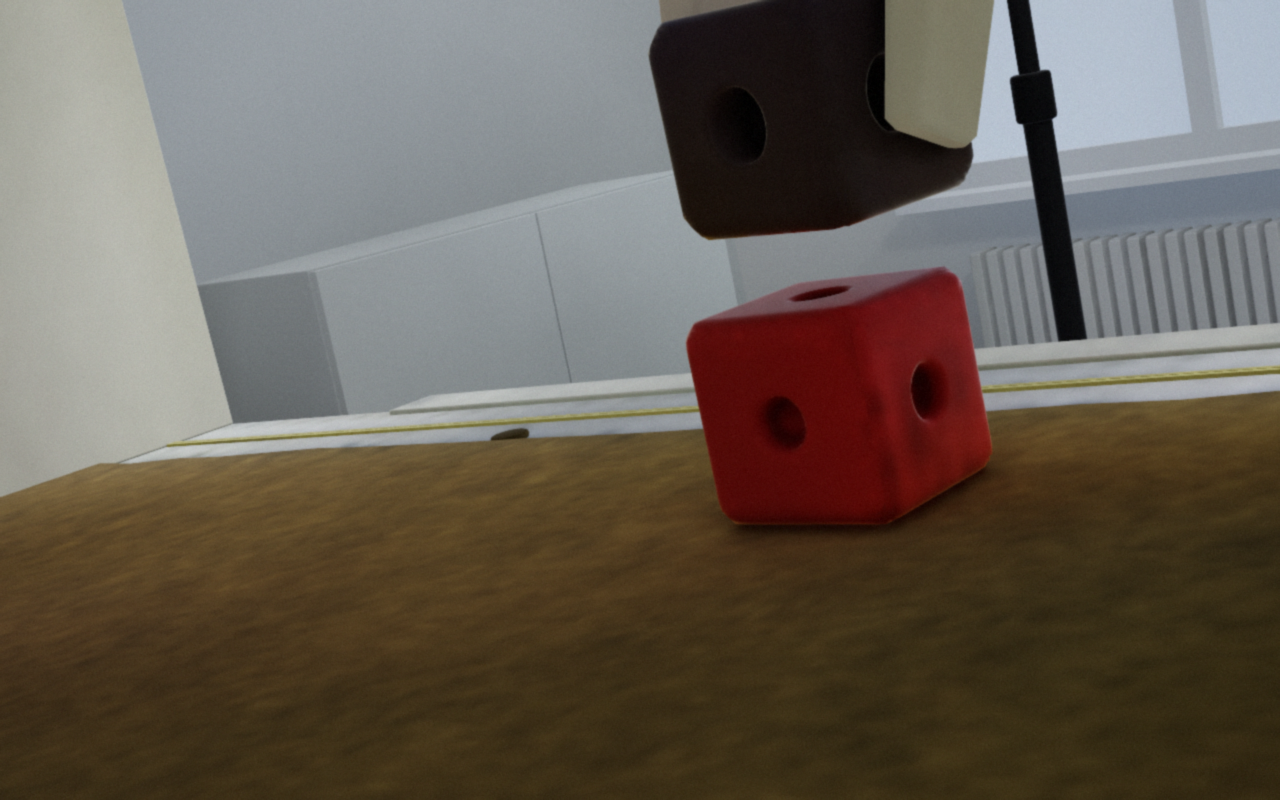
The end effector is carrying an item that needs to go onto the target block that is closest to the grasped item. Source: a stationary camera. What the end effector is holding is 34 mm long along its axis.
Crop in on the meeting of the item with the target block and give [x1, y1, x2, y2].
[580, 0, 1130, 550]
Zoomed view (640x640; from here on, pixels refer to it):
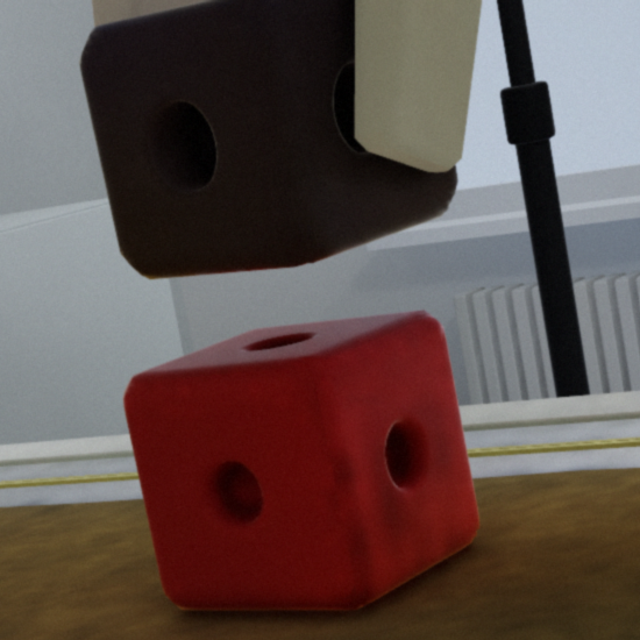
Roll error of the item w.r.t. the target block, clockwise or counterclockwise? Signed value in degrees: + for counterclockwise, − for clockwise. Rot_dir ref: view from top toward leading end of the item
-8
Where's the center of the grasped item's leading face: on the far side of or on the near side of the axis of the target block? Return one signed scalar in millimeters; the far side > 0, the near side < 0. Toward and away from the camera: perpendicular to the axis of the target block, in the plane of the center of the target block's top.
+2
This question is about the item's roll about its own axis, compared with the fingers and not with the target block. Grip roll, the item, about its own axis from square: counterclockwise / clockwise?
clockwise
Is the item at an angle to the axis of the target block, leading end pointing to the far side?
yes
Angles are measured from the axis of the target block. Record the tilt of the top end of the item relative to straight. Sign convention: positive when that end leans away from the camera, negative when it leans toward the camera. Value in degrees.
-2°
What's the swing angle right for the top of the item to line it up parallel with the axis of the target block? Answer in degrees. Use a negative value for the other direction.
+1
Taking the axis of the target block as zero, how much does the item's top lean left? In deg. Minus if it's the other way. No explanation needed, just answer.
+1
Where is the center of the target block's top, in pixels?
(280, 339)
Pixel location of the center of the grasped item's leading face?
(294, 247)
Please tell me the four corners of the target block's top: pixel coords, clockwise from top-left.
(117, 374), (252, 324), (442, 305), (313, 357)
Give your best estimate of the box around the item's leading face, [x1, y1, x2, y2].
[122, 210, 469, 285]
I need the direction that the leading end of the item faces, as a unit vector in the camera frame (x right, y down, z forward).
[0.22, 0.96, 0.20]
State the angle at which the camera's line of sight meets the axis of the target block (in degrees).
83°
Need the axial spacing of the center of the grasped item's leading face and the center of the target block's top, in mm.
12 mm
